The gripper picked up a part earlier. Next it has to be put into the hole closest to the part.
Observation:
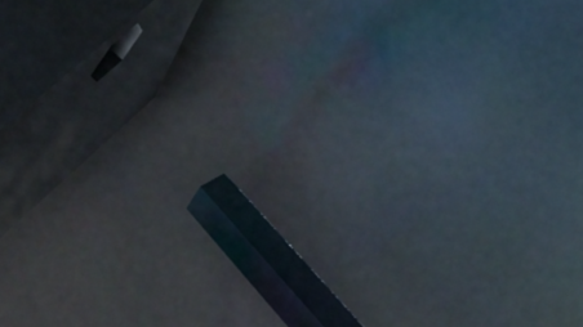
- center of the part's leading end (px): [210, 195]
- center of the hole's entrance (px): [117, 53]
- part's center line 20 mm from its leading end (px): [305, 303]
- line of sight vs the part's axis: 65 degrees
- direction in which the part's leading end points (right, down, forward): [-0.56, -0.64, 0.53]
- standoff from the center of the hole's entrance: 0.0221 m
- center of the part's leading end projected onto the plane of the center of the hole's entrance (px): [91, 88]
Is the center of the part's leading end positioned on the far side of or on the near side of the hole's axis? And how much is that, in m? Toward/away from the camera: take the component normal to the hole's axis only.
far side, 0.0030 m
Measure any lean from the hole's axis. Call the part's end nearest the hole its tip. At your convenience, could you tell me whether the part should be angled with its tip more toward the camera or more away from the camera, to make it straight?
Toward
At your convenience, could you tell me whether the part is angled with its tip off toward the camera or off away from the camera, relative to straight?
Away
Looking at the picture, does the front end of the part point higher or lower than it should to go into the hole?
higher
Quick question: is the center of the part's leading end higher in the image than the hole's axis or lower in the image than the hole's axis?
lower
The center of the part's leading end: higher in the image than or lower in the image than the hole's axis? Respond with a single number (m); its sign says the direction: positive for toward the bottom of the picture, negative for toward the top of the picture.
+0.0059
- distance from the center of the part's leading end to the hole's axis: 0.0066 m
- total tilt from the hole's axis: 21 degrees
